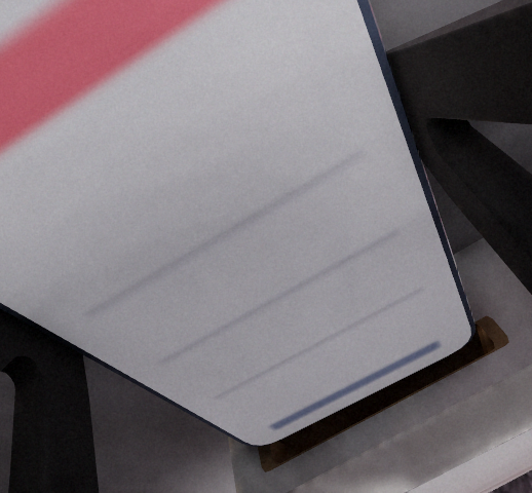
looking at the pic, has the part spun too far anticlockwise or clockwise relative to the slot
clockwise
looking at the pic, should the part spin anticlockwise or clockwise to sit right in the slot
anticlockwise
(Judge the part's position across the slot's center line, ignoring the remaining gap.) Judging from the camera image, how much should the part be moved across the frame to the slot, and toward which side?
3.0 mm toward the right
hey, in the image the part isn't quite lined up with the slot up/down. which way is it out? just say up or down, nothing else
up
